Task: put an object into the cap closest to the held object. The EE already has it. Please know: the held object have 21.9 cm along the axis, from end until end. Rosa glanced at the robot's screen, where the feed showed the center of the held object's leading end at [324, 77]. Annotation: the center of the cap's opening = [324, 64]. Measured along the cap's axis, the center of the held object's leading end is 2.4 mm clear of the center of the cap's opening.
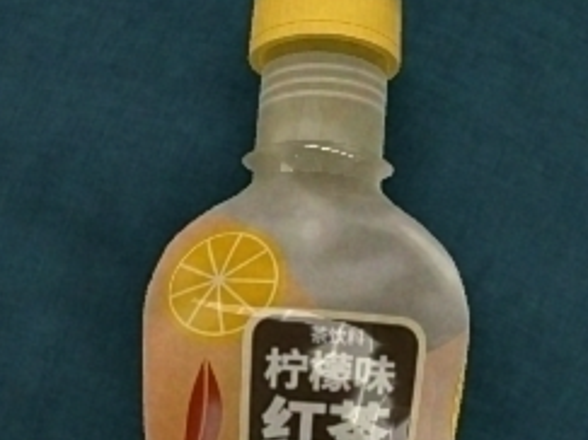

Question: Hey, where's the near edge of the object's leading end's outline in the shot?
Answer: [326, 51]
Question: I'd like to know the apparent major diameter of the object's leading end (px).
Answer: 125
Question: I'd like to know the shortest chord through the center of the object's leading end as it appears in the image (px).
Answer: 47
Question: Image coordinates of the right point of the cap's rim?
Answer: [389, 69]
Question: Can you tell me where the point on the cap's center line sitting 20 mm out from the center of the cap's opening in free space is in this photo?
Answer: [319, 150]
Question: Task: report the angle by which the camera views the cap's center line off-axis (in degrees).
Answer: 66
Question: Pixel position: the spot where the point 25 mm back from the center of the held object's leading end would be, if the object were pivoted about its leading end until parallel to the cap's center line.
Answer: [318, 185]
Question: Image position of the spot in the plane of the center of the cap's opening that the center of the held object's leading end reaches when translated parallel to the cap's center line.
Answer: [325, 67]
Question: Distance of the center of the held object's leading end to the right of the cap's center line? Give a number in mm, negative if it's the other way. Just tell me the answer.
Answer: 0.2
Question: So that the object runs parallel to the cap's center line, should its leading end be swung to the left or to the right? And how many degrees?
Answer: 1° left
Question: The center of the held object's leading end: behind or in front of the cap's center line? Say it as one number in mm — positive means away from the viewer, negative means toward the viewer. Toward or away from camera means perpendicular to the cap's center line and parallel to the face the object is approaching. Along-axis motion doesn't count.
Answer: 1.7
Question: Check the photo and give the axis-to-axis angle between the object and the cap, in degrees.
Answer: 2
